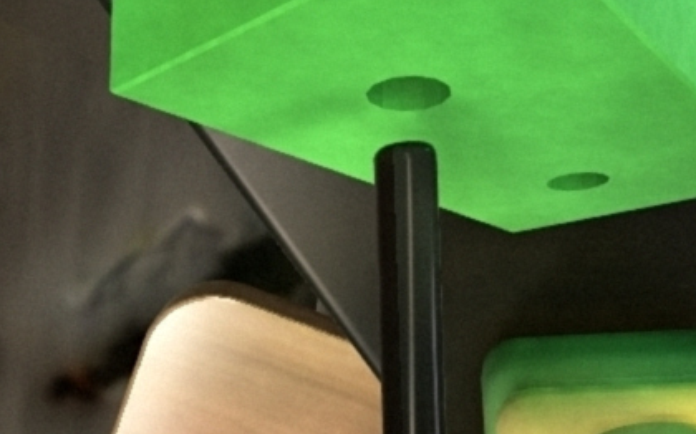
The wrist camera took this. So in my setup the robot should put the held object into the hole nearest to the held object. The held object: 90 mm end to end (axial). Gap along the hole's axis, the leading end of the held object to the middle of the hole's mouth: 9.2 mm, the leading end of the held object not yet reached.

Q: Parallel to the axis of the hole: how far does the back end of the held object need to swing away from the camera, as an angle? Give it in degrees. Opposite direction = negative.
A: -9
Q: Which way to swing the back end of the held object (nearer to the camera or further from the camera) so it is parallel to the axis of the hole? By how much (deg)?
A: nearer, 9°
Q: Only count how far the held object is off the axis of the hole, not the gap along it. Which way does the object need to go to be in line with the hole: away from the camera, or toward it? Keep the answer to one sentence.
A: It needs to go away from the camera.
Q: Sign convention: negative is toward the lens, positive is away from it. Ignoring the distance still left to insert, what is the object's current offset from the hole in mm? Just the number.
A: -2.9
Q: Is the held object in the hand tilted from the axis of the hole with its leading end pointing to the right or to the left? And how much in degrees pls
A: 0°
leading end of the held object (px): [405, 143]
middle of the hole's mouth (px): [408, 94]
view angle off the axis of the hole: 67°
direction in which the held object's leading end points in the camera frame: [-0.04, -1.00, -0.01]
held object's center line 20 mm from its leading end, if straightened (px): [409, 272]
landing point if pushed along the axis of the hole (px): [403, 86]
